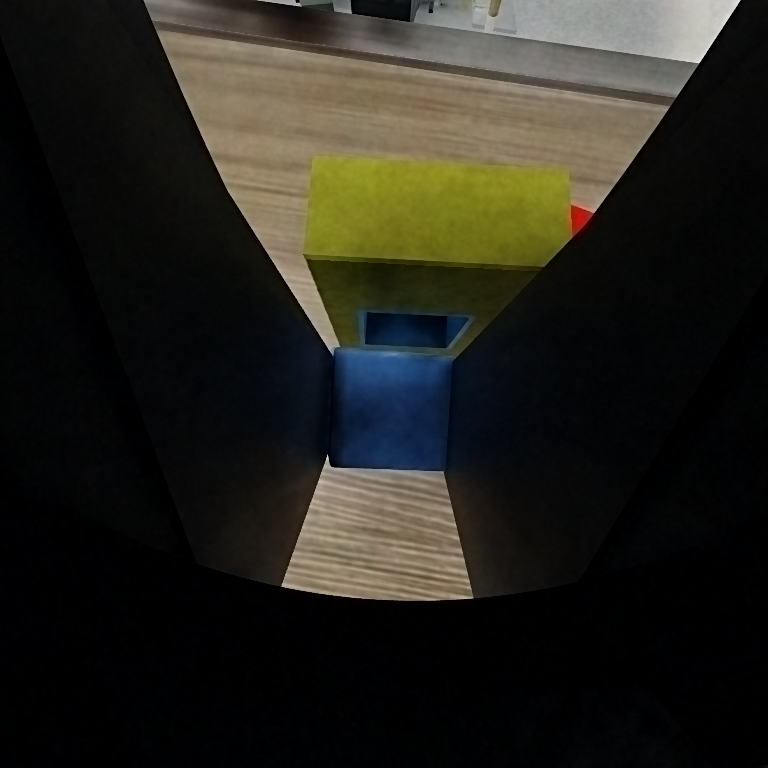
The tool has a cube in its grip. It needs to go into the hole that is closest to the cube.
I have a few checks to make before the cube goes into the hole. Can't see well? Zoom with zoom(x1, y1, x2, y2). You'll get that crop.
zoom(130, 90, 530, 490)
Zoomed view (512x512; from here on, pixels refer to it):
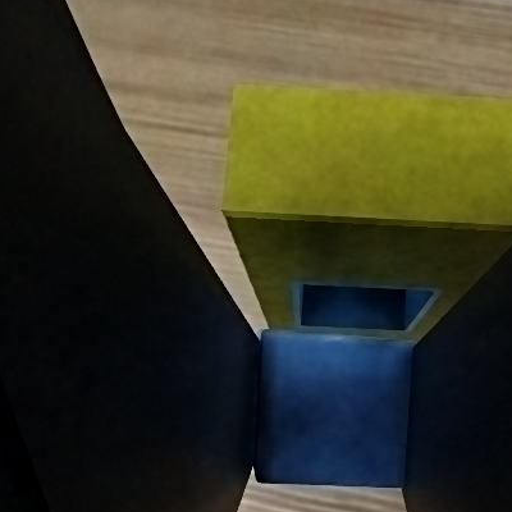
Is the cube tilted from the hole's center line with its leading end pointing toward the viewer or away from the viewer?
toward
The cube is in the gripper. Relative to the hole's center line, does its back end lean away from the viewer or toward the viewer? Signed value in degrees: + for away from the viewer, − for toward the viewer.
16
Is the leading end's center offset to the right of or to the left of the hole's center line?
left
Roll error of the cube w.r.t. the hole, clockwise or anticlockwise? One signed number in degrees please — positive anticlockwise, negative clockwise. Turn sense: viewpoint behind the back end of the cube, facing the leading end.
-9
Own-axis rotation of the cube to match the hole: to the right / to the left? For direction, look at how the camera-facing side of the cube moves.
left
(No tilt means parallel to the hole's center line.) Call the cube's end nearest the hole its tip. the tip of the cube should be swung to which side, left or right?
left
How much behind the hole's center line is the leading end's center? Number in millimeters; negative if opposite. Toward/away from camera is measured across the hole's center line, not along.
-19.3
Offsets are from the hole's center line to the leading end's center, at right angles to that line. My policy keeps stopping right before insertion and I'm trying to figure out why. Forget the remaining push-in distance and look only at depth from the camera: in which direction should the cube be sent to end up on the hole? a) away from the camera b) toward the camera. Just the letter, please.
a
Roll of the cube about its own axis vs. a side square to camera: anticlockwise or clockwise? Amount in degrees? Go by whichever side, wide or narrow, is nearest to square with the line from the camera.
clockwise, 10°
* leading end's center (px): (328, 333)
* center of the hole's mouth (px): (358, 310)
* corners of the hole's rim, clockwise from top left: (295, 283), (434, 291), (407, 330), (301, 325)
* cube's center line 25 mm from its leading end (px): (319, 448)
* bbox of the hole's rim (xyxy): [295, 283, 434, 330]
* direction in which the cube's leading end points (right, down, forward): [0.07, -0.99, -0.10]
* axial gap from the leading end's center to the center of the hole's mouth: 12.0 mm
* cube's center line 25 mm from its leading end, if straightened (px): (322, 453)
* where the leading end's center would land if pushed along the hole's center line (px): (331, 280)
